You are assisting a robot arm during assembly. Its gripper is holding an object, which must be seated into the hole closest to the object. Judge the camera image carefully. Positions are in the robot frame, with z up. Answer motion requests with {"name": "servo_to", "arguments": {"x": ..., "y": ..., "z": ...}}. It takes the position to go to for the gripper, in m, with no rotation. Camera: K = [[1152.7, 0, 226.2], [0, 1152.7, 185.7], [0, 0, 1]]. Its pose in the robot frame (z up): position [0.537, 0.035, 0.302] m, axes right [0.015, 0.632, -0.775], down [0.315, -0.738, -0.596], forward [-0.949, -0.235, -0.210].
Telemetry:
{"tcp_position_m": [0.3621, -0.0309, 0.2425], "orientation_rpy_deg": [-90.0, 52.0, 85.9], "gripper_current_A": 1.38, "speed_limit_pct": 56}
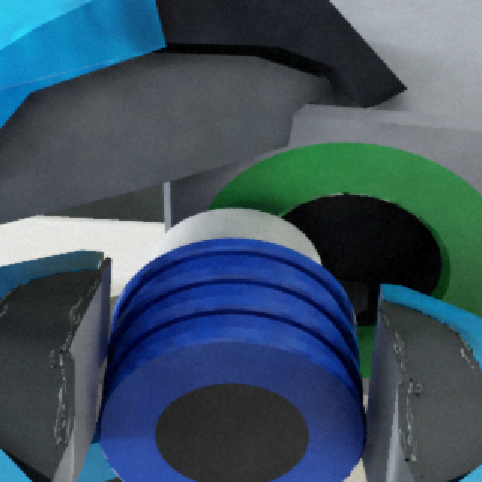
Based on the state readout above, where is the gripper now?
[0.3621, -0.0309, 0.2425]

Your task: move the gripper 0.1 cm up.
{"name": "servo_to", "arguments": {"x": 0.3621, "y": -0.0309, "z": 0.2435}}
